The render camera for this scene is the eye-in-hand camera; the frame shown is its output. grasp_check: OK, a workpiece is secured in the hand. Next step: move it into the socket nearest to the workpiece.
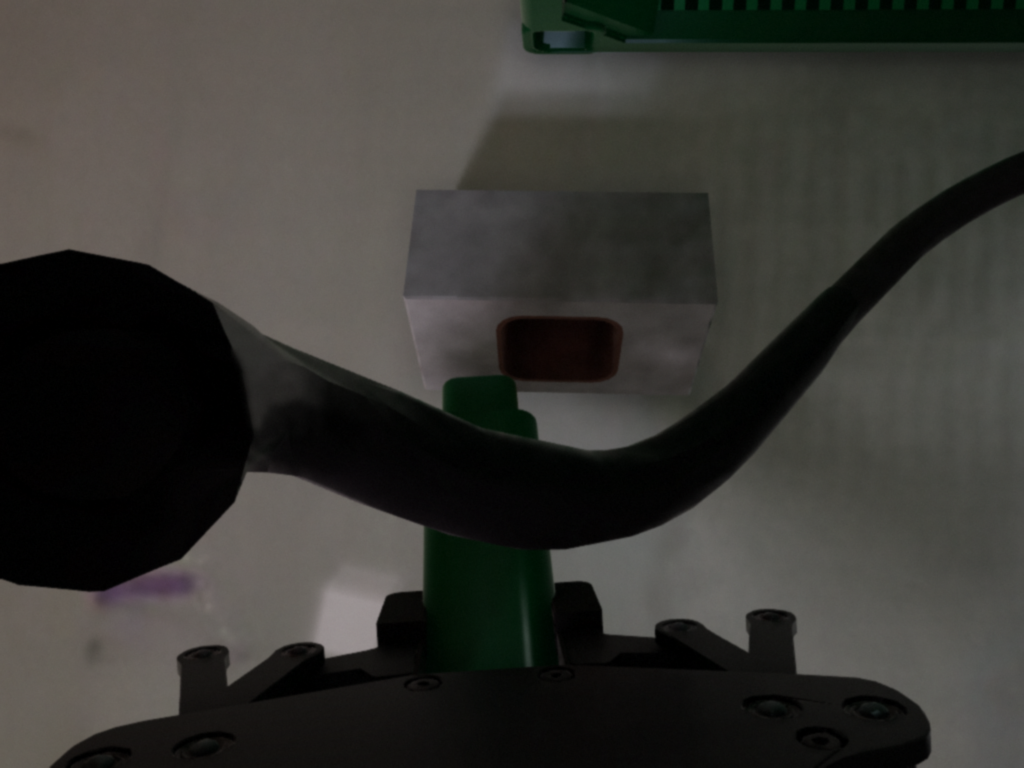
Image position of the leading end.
(480, 399)
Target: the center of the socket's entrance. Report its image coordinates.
(558, 351)
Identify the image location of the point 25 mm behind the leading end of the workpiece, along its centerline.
(484, 489)
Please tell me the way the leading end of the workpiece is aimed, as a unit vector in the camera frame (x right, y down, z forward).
[-0.06, -0.71, 0.70]
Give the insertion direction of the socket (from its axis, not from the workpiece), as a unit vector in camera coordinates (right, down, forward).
[0.04, -0.87, 0.50]
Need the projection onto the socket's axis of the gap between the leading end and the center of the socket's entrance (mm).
13.6
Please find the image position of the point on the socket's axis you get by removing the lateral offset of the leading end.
(557, 403)
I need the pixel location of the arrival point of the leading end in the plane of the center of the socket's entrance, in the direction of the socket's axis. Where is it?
(483, 347)
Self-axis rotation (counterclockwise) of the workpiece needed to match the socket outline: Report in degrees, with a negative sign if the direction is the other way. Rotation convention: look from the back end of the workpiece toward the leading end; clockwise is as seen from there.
1
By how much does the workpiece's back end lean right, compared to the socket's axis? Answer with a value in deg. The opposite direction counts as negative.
6
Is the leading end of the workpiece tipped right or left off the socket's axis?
Left
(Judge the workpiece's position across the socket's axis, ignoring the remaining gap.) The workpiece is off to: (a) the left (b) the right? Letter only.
a
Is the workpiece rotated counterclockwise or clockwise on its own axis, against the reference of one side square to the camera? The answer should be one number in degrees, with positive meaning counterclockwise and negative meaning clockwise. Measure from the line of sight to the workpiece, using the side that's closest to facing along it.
1
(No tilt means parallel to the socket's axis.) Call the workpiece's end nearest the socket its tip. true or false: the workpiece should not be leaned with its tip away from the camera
true
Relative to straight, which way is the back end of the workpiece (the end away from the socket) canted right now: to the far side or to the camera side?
Camera side
